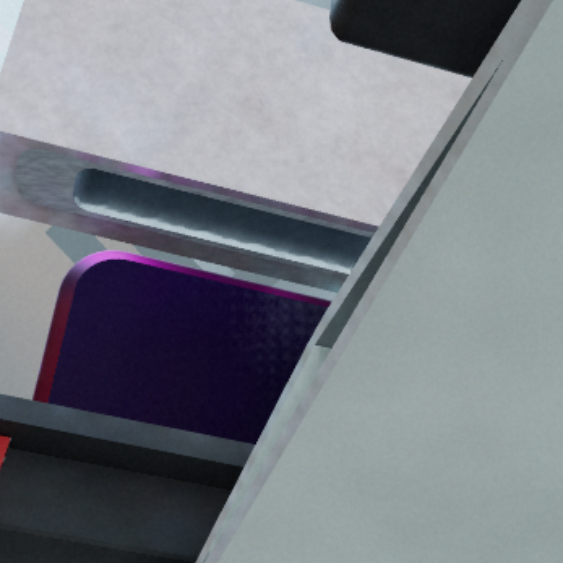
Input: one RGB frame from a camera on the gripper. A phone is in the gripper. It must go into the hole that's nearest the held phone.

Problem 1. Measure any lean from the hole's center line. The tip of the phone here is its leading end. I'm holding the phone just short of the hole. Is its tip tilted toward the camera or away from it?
Toward the camera.
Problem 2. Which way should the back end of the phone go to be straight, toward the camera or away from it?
Toward the camera, by 7°.
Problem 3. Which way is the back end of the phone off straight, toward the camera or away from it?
Away from the camera, by 7°.
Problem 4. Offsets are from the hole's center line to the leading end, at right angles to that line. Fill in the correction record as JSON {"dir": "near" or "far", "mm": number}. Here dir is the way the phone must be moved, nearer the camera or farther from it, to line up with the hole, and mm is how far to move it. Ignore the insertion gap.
{"dir": "near", "mm": 12.4}
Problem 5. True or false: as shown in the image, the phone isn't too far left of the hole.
False
